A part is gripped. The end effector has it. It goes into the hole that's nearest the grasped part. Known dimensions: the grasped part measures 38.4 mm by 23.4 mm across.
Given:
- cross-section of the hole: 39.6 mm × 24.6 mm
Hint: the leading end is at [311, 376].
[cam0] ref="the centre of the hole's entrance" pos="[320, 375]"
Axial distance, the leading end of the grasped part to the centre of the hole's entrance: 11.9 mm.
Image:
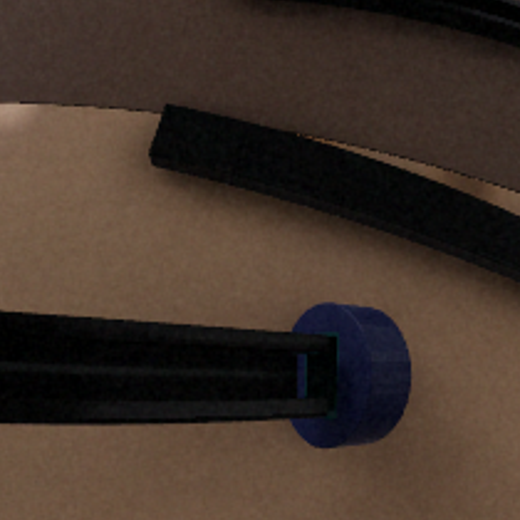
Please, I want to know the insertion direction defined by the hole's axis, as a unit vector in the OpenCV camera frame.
[0.94, 0.06, 0.35]

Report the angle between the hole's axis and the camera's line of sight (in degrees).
51 deg

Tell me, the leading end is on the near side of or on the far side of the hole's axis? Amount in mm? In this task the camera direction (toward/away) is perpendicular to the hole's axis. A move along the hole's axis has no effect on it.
Near side, 7.6 mm

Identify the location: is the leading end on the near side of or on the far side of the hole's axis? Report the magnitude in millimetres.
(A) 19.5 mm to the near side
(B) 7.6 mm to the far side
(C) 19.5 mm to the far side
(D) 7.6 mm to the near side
D

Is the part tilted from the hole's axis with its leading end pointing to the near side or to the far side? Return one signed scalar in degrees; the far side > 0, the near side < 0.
+4

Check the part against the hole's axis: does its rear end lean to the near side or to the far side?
Near side

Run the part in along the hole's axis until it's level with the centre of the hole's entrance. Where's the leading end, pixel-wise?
[330, 376]

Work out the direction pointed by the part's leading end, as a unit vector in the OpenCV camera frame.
[0.91, 0.06, 0.42]

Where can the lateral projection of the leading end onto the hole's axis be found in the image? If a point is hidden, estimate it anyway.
[302, 375]
